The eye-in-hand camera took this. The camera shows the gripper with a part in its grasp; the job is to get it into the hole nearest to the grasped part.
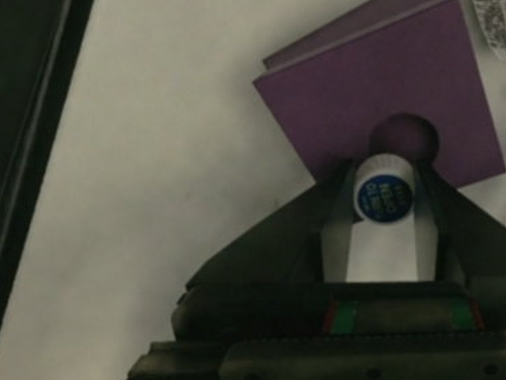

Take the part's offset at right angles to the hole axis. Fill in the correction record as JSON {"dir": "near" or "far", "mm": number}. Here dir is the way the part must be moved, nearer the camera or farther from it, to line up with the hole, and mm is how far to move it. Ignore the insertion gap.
{"dir": "near", "mm": 17.2}

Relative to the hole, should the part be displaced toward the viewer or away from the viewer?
Toward the viewer

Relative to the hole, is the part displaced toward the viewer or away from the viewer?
Away from the viewer

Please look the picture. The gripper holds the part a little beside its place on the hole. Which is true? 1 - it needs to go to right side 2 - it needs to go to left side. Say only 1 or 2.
1

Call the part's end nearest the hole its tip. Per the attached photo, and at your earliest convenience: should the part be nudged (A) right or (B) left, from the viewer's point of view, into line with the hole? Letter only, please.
A

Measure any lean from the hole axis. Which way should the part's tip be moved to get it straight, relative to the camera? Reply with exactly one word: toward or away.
toward
